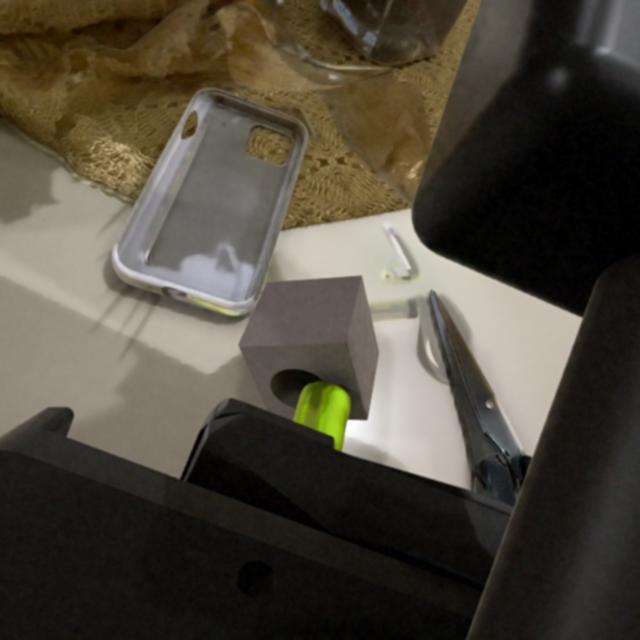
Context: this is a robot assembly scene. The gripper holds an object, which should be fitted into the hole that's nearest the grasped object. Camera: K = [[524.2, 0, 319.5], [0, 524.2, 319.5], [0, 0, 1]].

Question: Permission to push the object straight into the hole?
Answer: Not yet. Shift the object 10 mm to the left and 4 mm further from the camera. Then push it straight in.

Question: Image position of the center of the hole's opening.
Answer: (299, 390)

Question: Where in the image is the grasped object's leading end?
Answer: (326, 396)

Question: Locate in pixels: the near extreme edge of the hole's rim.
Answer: (304, 370)

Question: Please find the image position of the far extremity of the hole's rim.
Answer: (295, 408)

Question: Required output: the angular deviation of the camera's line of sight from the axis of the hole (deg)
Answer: 50.9 degrees

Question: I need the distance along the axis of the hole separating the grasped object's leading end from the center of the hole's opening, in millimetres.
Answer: 3 mm

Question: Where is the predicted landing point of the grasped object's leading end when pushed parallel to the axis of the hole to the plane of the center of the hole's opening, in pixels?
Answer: (328, 389)

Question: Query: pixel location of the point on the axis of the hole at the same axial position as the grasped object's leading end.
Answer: (297, 397)

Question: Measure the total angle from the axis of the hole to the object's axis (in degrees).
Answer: 0.7 degrees
